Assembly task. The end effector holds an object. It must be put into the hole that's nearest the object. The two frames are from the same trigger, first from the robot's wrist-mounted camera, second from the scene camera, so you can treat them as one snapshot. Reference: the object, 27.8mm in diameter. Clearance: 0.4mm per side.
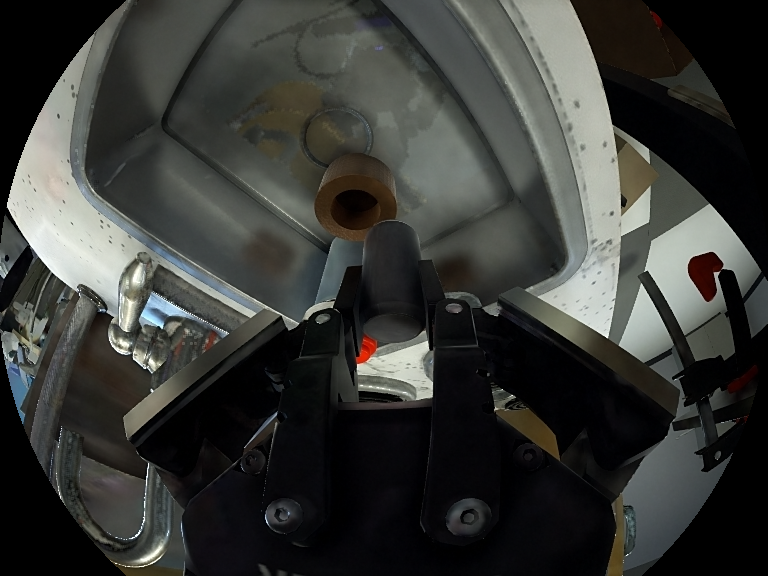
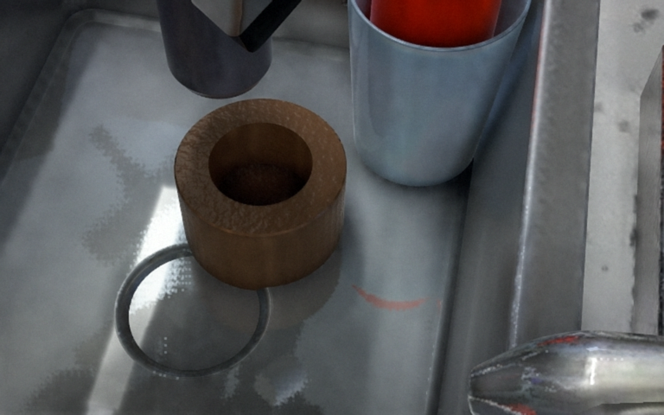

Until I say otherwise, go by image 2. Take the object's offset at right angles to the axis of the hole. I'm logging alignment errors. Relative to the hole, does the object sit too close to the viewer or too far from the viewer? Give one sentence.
It sits too far from the viewer.
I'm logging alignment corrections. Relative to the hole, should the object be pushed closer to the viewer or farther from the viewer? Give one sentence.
It should be pushed closer to the viewer.
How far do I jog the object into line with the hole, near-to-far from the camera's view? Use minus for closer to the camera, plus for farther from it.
-18.5 mm
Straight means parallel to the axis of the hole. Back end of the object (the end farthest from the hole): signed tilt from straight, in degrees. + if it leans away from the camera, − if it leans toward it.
-1.6°
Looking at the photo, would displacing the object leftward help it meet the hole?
No
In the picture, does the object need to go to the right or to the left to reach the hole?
It needs to go to the right.
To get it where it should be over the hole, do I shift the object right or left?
right
